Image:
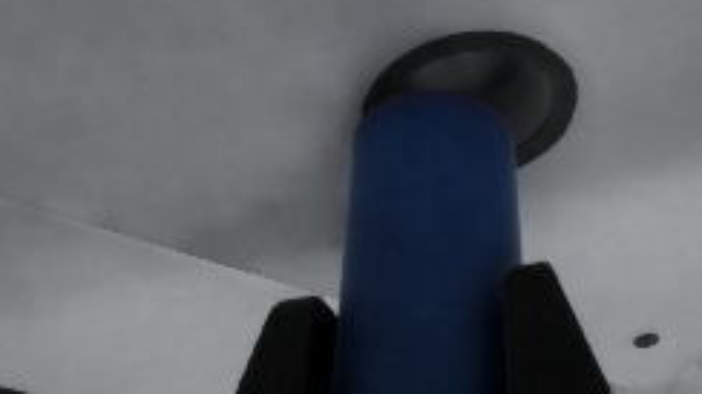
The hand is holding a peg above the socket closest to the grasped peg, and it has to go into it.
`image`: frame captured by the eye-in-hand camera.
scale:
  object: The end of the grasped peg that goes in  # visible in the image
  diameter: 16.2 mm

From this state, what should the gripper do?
Swing the peg's back end 7° right, pivoting on its leading end. Shift the peg 4.2 mm right and 1.1 mm towards the camera. Then slide it straight in.

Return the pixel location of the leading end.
[432, 143]

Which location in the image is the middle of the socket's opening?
[470, 111]

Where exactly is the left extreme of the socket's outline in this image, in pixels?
[387, 128]

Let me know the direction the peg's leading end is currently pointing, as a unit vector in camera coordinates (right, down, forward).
[0.04, -0.64, 0.77]

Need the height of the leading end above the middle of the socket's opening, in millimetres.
2.1

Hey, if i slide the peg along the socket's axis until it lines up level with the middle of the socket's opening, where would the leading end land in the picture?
[429, 127]

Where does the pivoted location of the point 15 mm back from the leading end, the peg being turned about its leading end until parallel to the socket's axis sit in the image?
[455, 269]

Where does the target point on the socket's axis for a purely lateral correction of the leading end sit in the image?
[473, 127]
